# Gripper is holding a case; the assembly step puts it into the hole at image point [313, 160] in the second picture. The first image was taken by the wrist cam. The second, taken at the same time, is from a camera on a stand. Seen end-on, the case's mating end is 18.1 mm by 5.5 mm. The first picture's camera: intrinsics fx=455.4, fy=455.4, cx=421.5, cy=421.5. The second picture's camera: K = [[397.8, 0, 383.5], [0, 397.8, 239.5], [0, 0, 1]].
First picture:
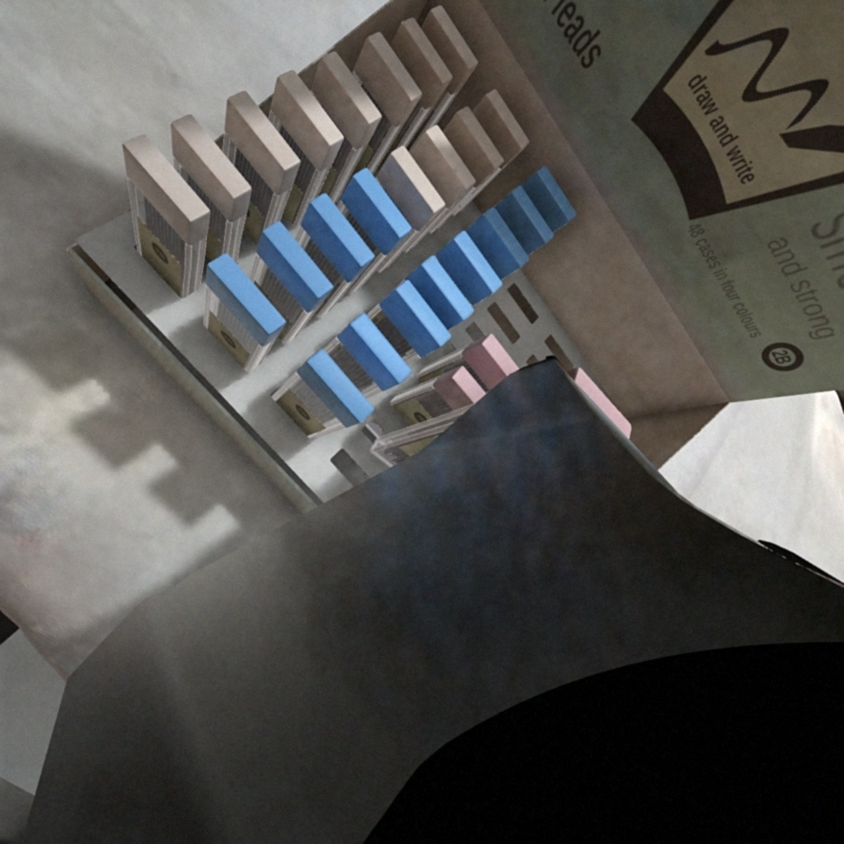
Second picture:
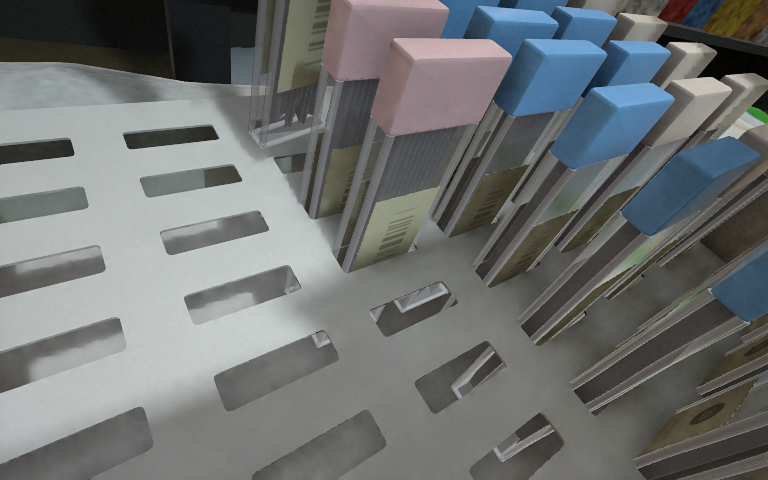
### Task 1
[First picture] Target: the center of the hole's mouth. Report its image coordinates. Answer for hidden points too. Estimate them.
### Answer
(384, 444)

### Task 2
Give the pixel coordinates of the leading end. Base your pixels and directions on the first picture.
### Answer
(393, 461)

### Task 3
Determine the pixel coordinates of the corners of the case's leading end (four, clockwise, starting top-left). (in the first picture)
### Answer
(376, 437), (417, 470), (410, 485), (367, 451)

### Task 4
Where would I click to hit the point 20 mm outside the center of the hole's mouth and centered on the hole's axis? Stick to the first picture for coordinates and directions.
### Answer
(411, 438)

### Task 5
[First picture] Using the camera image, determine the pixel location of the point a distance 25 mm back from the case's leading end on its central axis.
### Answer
(443, 448)

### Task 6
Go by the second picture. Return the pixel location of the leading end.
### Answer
(290, 130)

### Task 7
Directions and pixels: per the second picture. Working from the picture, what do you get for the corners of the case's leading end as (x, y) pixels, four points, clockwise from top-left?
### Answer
(246, 133), (316, 111), (331, 127), (261, 152)

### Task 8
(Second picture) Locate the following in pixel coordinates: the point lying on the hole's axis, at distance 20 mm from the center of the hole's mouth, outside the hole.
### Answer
(328, 79)

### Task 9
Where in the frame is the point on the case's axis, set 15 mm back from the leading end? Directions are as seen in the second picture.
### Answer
(302, 72)

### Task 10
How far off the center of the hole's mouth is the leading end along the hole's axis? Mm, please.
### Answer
6 mm

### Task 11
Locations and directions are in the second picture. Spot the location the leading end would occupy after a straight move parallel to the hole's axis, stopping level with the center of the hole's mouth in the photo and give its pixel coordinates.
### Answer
(288, 152)

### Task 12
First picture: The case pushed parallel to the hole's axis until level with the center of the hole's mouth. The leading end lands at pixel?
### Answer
(385, 462)

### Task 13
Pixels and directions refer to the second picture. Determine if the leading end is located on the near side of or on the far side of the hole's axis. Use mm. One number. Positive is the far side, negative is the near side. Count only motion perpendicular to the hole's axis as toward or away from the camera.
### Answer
1

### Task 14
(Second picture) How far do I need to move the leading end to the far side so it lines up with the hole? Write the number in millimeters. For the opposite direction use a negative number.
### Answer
-1

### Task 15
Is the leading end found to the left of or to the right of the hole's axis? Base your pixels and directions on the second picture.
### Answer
Left

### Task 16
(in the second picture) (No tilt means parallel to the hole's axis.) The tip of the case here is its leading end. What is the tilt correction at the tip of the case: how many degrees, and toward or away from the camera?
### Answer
10° toward the camera

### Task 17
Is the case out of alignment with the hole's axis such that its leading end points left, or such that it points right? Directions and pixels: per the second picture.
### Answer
Left

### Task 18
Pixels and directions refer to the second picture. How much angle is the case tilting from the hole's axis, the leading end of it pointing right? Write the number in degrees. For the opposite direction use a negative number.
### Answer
-3

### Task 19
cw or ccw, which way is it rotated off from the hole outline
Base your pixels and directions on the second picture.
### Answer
ccw

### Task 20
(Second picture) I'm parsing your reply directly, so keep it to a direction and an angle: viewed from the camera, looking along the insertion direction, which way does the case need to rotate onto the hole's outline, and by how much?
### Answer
clockwise 12°
